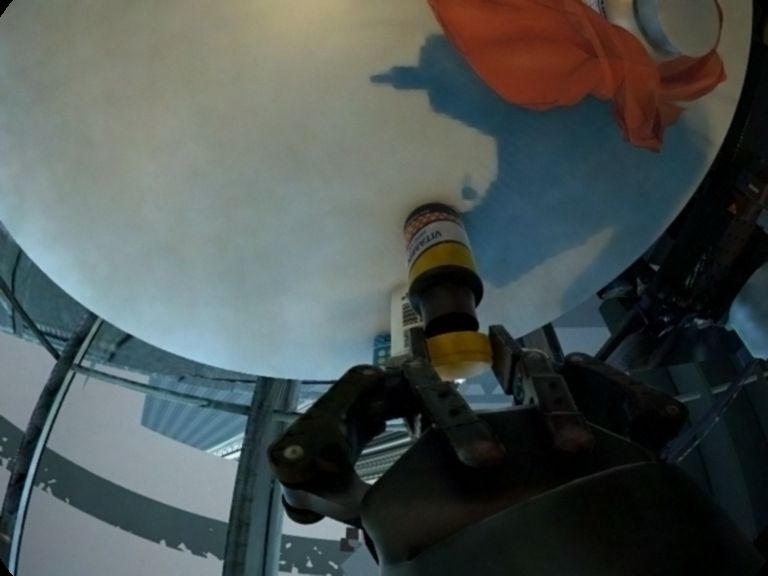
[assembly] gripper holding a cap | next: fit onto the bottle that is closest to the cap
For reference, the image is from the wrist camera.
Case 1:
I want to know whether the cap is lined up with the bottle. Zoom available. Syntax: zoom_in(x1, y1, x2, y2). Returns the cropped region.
zoom_in(400, 300, 500, 400)
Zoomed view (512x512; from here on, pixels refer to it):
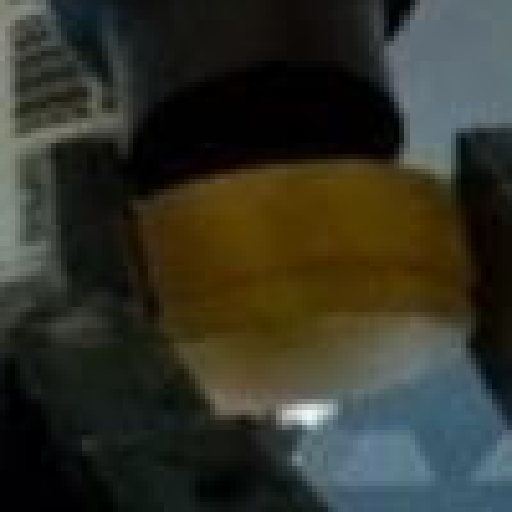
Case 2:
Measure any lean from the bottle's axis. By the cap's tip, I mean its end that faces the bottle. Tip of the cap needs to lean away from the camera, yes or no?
Yes
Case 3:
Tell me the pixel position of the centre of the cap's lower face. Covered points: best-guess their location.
(276, 232)
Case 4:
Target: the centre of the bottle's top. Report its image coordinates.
(265, 156)
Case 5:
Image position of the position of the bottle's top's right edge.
(407, 132)
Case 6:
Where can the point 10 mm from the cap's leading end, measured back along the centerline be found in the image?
(287, 321)
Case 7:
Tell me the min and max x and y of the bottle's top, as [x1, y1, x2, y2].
[123, 63, 405, 238]
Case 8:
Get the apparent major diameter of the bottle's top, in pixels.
285
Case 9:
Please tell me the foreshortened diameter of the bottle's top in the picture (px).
171
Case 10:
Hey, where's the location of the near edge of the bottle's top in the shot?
(251, 64)
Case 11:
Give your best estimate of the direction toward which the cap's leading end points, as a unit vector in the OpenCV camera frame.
[-0.04, -0.86, 0.50]
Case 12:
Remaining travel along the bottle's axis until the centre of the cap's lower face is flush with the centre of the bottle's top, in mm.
10.0 mm
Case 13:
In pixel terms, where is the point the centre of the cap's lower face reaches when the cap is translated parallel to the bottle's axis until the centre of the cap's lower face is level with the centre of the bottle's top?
(265, 158)
